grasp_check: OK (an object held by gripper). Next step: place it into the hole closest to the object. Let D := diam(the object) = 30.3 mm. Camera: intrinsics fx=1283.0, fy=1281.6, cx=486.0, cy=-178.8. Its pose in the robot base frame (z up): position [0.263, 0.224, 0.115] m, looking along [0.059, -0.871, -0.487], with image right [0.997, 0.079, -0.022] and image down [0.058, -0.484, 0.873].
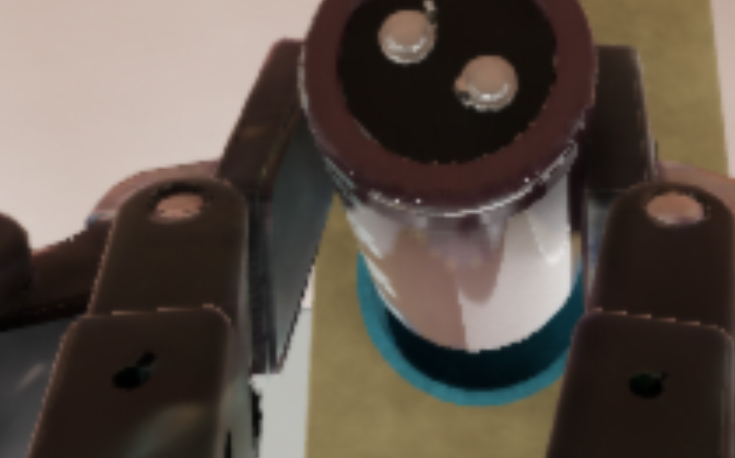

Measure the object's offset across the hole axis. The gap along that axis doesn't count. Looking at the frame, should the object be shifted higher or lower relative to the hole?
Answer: Lower
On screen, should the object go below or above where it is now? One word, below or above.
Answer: below
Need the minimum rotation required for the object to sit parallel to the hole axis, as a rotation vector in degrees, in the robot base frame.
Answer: [6, 1, 0]
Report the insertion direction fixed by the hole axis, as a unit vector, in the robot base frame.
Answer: [0.13, -0.99, 0.00]
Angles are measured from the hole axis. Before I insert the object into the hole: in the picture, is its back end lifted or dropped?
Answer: Lifted
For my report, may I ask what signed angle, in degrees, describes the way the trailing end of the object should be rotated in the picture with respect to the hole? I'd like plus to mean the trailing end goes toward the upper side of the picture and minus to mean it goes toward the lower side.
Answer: -6°
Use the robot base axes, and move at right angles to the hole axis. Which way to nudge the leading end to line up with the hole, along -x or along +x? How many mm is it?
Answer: +x, 0.1 mm
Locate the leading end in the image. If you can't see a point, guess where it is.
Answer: (475, 237)
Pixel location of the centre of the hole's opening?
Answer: (481, 269)
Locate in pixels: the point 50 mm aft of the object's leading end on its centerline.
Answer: (453, 96)
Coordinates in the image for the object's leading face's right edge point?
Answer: (584, 237)
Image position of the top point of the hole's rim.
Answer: (481, 157)
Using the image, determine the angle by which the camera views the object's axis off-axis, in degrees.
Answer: 17°
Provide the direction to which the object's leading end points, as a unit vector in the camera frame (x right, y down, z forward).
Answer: [0.04, 0.57, 0.82]
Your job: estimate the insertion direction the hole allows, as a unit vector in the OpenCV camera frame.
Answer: [0.05, 0.49, 0.87]
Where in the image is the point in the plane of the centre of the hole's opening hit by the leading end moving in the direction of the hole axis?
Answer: (480, 255)
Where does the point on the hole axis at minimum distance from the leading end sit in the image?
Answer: (476, 252)
